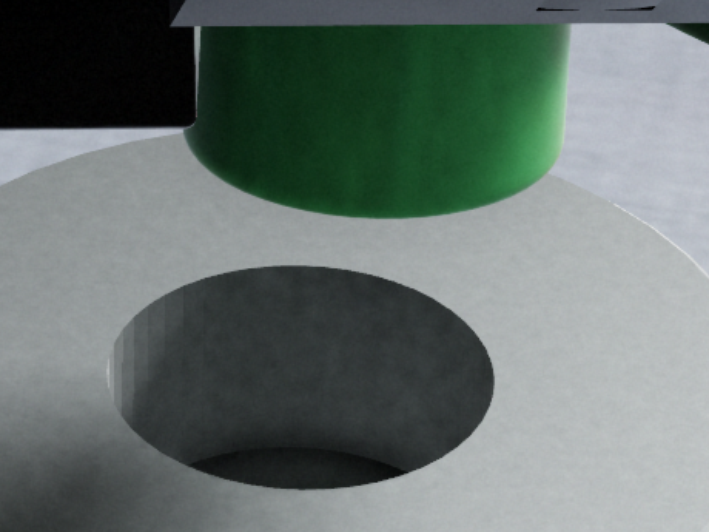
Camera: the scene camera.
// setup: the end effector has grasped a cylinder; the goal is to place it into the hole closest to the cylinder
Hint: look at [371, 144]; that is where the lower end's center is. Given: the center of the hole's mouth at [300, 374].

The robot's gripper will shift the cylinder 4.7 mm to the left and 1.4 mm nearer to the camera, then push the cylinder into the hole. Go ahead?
Not yet. Tilt the cylinder's top 9° nearer to the camera, pivoting on its lower end. Then make that move, and guide it straight in.
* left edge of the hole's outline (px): [107, 367]
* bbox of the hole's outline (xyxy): [106, 265, 494, 489]
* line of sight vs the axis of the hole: 55°
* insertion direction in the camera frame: [0.01, 0.81, 0.58]
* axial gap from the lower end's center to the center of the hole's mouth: 20.2 mm
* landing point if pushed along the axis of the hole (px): [362, 366]
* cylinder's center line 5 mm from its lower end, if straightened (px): [374, 88]
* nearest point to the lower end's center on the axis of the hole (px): [307, 153]
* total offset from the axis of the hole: 4.9 mm
